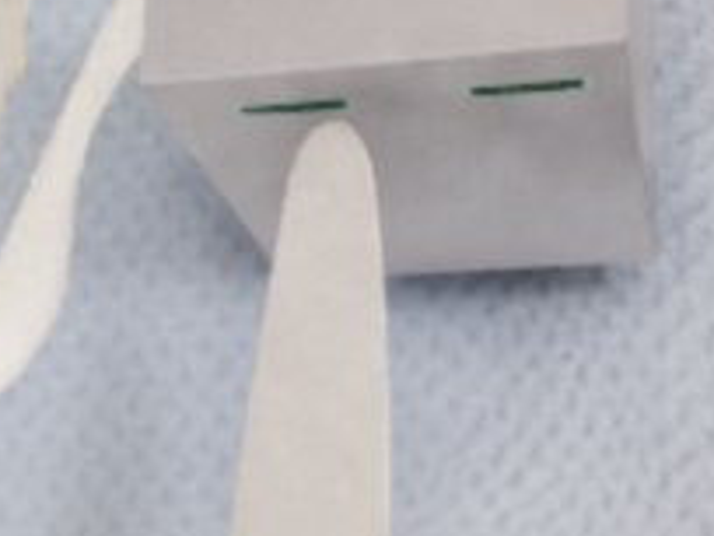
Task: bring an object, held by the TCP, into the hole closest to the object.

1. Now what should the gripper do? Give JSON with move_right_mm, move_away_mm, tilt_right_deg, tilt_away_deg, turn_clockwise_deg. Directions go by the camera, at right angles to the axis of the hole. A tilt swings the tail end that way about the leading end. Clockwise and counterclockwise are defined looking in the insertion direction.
{"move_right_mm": -4.6, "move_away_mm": 5.5, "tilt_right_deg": 0, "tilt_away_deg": 1, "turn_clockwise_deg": 0}

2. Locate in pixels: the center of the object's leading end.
[333, 122]

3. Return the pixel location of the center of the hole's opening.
[294, 108]

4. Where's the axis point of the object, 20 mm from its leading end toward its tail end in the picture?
[326, 286]

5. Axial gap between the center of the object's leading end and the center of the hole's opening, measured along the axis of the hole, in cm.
0.4 cm

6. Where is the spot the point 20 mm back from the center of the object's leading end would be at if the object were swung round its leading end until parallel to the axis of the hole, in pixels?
[325, 288]

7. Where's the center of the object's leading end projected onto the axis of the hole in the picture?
[292, 141]
